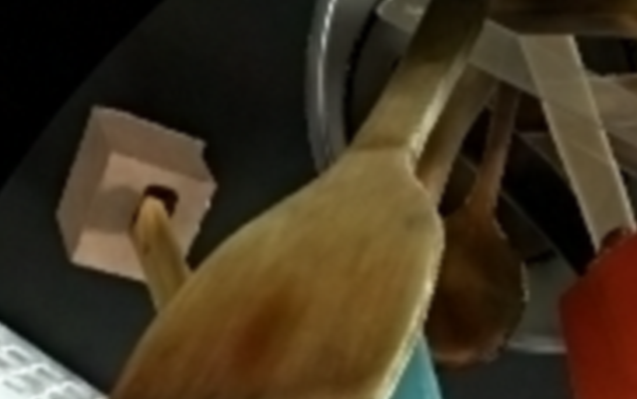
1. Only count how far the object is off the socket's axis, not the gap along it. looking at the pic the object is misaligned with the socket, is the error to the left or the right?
to the left
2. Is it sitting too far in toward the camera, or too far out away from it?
Too far in toward the camera
